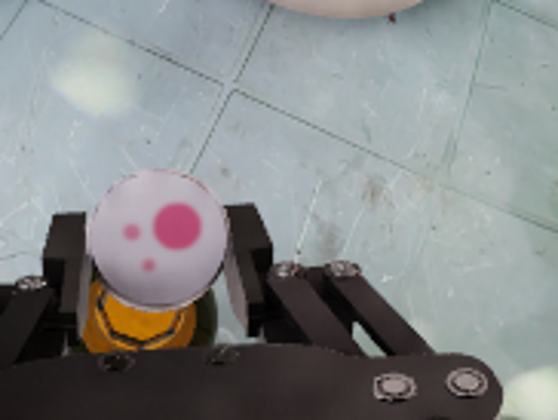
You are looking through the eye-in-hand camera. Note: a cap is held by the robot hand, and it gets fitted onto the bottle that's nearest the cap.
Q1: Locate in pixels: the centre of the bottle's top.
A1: (142, 302)

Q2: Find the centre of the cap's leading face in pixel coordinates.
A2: (156, 247)

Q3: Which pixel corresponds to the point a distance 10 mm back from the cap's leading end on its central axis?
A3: (157, 242)

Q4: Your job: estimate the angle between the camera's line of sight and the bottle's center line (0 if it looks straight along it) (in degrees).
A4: 8

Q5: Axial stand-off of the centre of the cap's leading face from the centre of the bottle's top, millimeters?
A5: Unclear from nearly end-on: about 30 to 51 mm. A side view would help.

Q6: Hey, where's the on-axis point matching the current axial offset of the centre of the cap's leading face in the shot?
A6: (148, 280)

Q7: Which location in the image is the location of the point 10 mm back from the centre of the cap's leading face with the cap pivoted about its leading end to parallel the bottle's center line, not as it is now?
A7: (158, 237)

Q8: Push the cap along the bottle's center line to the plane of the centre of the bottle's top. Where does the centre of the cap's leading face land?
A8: (148, 275)

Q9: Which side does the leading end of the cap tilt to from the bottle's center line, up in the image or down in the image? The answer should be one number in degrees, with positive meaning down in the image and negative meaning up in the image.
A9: -6

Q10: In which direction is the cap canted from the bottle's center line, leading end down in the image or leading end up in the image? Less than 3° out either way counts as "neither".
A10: Up

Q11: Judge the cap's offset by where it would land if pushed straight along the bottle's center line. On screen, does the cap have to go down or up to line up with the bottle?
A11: Down

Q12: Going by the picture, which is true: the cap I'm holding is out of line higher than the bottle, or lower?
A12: higher

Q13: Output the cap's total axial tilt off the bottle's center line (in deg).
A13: 6
